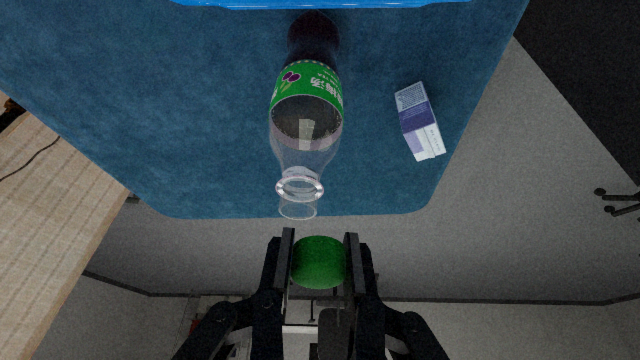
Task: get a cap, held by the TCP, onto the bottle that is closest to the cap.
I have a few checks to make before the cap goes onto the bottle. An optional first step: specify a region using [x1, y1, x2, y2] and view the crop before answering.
[260, 160, 400, 300]
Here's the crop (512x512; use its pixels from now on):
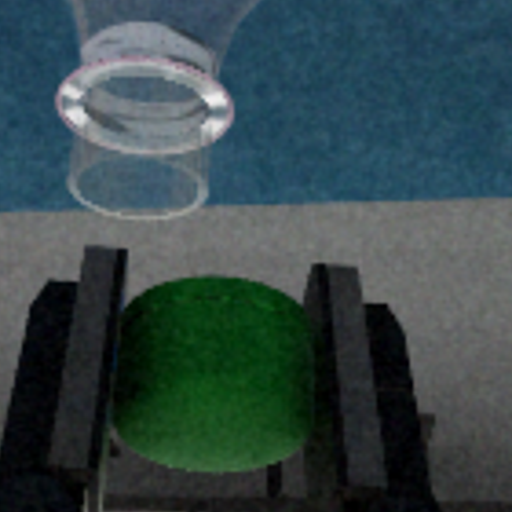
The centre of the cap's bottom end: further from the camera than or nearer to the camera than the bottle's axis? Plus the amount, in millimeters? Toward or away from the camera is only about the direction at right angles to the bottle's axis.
Nearer, 3.1 mm
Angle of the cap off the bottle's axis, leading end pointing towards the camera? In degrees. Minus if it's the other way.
-11
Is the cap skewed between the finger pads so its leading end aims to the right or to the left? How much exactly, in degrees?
0°
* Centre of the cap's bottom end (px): (215, 330)
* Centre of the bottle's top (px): (137, 189)
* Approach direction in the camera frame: [0.03, -0.82, 0.58]
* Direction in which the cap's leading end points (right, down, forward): [0.02, -0.69, 0.72]
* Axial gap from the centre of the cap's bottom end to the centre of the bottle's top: 25.8 mm
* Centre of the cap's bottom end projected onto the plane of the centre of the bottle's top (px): (220, 185)
